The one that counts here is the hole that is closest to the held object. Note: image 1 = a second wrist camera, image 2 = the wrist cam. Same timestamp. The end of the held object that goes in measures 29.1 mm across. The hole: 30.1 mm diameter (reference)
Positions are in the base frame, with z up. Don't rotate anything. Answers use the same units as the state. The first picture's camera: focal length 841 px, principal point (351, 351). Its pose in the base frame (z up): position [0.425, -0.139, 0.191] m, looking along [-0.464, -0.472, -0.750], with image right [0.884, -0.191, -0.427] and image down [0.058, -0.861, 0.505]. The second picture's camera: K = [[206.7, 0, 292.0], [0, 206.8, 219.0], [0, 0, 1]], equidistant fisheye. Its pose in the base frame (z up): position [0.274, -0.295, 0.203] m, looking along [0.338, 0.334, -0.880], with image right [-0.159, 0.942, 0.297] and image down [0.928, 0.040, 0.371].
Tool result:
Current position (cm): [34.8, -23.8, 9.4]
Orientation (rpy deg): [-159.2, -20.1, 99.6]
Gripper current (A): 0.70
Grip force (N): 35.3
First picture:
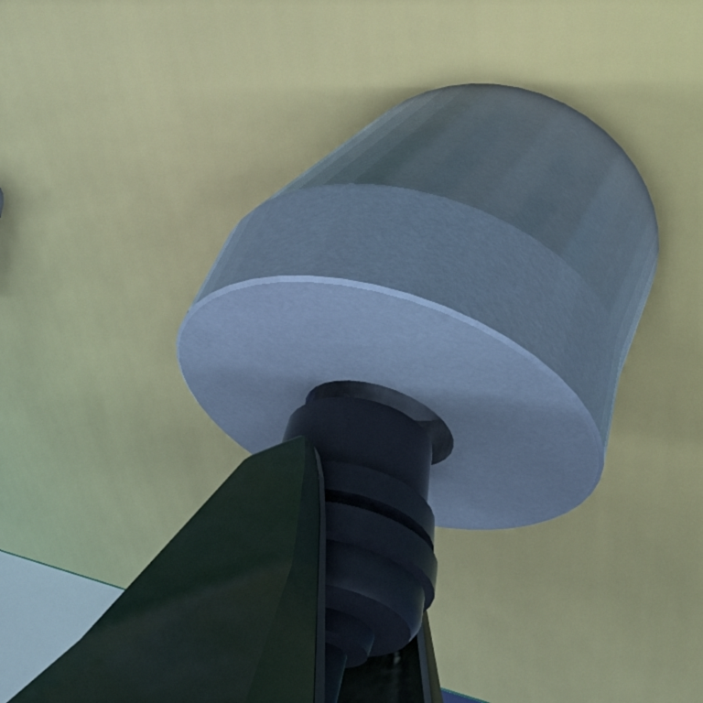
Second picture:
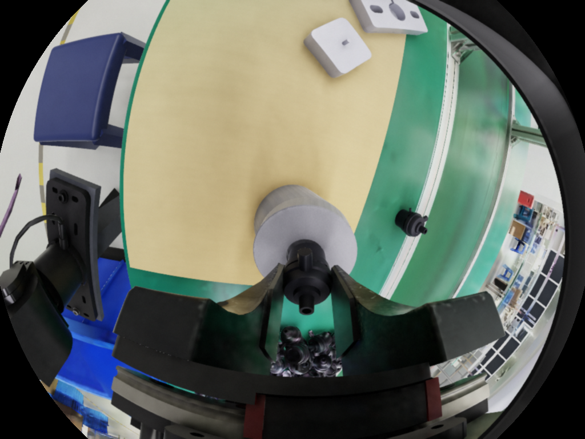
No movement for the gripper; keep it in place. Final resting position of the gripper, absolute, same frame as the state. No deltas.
[34.8, -23.8, 9.4]
